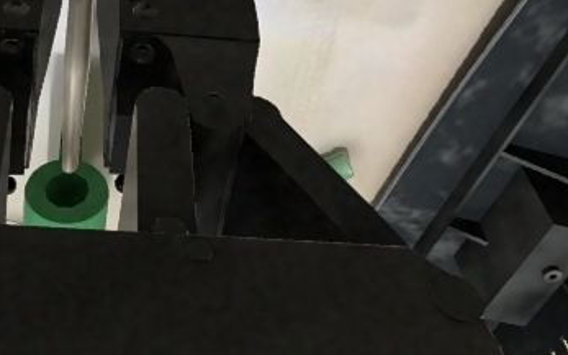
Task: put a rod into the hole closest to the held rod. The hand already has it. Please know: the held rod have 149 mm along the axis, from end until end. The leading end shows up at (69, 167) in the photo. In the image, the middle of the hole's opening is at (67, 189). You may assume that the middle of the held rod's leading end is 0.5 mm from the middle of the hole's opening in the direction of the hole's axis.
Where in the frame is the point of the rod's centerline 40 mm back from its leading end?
(77, 47)

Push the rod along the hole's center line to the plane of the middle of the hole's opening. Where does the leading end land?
(69, 168)

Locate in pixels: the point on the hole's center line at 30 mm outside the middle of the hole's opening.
(74, 101)

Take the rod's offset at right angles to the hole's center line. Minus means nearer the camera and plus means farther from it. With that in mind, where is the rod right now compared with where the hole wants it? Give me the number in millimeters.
+7 mm

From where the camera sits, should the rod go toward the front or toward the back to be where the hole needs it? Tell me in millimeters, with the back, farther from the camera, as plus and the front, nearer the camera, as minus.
-7 mm

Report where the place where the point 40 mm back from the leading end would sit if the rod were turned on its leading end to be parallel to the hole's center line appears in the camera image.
(78, 47)

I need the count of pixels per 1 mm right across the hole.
3.9

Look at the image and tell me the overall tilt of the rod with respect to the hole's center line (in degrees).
0°
